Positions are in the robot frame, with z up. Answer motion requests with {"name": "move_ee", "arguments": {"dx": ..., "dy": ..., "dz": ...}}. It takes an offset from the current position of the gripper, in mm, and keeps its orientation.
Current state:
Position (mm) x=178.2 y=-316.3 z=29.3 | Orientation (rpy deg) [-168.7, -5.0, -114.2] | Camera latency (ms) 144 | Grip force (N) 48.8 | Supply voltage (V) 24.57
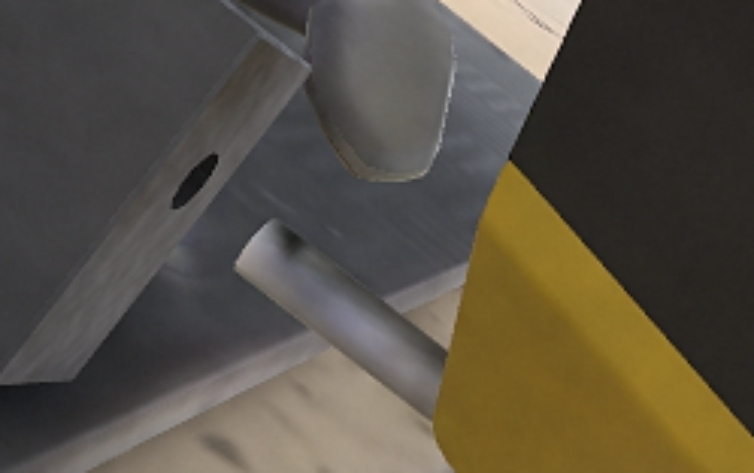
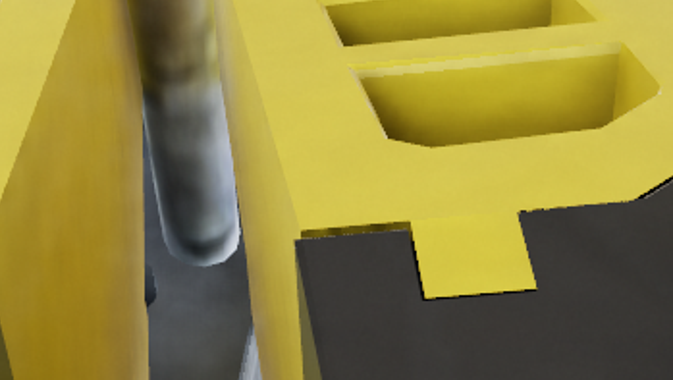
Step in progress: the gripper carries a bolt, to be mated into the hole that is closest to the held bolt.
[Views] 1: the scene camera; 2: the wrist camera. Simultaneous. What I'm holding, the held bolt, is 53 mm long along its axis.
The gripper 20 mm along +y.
{"name": "move_ee", "arguments": {"dx": 0.0, "dy": 20.0, "dz": 0.0}}
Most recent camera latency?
144 ms
